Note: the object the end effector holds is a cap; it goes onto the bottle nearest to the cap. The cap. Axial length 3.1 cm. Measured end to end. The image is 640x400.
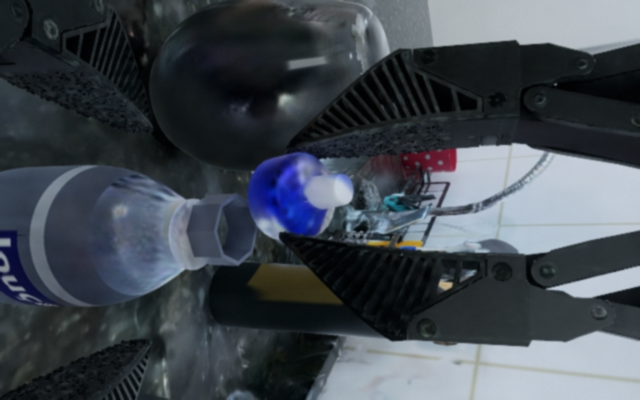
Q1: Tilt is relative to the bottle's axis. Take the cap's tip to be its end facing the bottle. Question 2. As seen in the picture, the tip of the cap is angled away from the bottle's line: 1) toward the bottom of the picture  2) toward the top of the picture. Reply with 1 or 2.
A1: 1
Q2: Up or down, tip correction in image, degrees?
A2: Up 4°
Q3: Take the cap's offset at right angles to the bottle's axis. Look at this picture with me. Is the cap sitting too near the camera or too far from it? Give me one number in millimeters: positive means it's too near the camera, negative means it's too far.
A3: -14.8 mm
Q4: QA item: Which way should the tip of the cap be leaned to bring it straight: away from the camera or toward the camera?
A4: The tip should be leaned 15° toward the camera.
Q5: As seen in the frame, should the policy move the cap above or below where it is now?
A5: Below
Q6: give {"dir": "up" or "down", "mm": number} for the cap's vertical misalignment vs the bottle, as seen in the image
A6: {"dir": "up", "mm": 10.3}
